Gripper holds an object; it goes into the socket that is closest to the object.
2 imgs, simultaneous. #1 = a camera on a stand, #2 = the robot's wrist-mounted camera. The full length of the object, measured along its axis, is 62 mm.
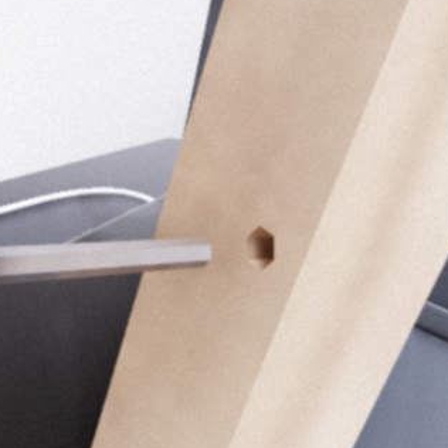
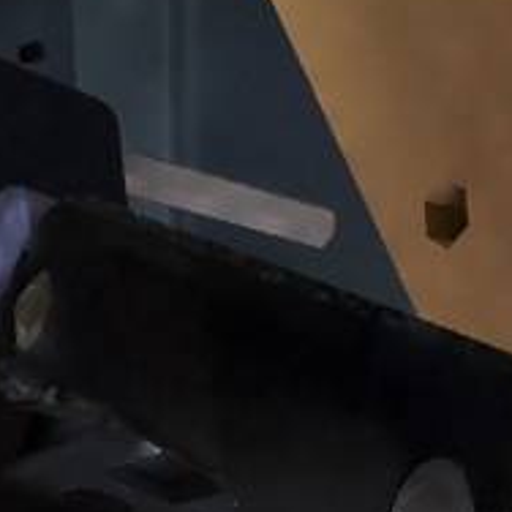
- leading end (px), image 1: (203, 252)
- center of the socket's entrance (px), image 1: (260, 248)
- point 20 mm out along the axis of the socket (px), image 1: (163, 254)
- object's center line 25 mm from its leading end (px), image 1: (32, 263)
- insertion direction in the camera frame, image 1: [0.68, -0.04, 0.73]
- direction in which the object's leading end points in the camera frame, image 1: [0.75, -0.05, 0.66]
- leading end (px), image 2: (322, 227)
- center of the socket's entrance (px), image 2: (446, 213)
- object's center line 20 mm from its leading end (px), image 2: (165, 181)
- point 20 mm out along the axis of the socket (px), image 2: (296, 186)
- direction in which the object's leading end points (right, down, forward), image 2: [0.78, 0.31, 0.54]
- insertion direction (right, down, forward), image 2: [0.81, 0.21, 0.55]
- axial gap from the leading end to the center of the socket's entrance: 15 mm
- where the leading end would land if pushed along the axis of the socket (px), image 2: (436, 246)
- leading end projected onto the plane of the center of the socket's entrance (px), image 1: (275, 248)
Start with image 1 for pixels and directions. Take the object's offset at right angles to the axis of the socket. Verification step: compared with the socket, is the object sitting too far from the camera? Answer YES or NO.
NO
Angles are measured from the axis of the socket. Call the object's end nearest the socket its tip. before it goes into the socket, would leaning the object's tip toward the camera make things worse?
yes
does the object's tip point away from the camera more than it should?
no
